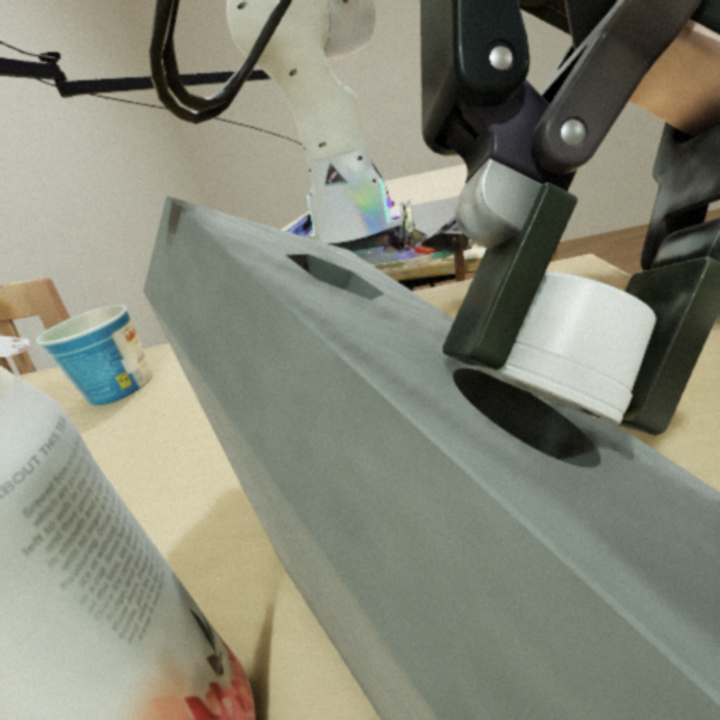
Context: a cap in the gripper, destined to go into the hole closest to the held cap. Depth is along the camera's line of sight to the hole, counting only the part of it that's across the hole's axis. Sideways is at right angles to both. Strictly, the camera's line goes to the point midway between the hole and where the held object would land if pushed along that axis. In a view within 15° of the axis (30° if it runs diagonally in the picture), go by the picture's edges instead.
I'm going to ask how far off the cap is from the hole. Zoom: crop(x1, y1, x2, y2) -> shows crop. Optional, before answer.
crop(370, 200, 670, 500)
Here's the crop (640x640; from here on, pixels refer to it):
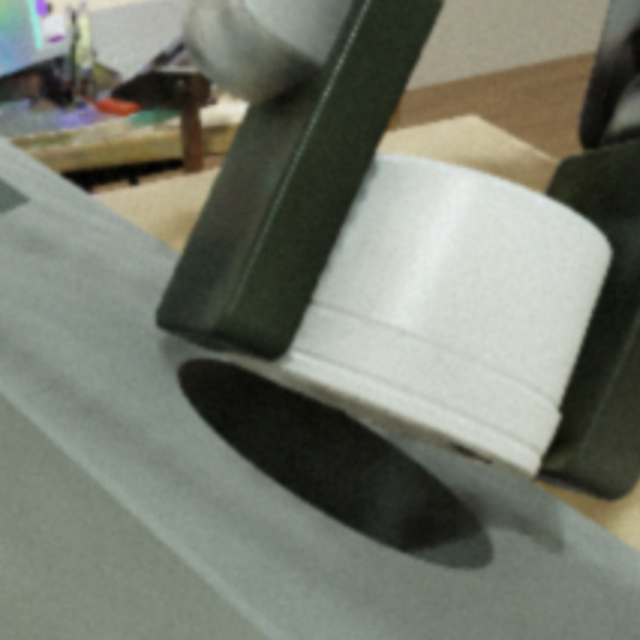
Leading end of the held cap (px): (362, 411)
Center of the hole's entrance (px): (329, 450)
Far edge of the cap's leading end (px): (364, 420)
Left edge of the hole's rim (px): (185, 361)
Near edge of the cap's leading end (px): (359, 399)
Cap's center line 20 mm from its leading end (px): (440, 237)
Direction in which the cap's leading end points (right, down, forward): [-0.39, 0.92, 0.04]
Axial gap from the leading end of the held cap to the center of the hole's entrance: 5.5 mm
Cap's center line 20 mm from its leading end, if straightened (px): (477, 245)
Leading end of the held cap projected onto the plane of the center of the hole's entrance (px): (333, 453)
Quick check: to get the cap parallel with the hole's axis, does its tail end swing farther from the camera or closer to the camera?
Closer
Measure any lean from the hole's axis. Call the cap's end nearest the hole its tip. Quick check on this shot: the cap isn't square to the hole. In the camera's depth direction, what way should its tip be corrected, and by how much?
Away from the camera, 16°
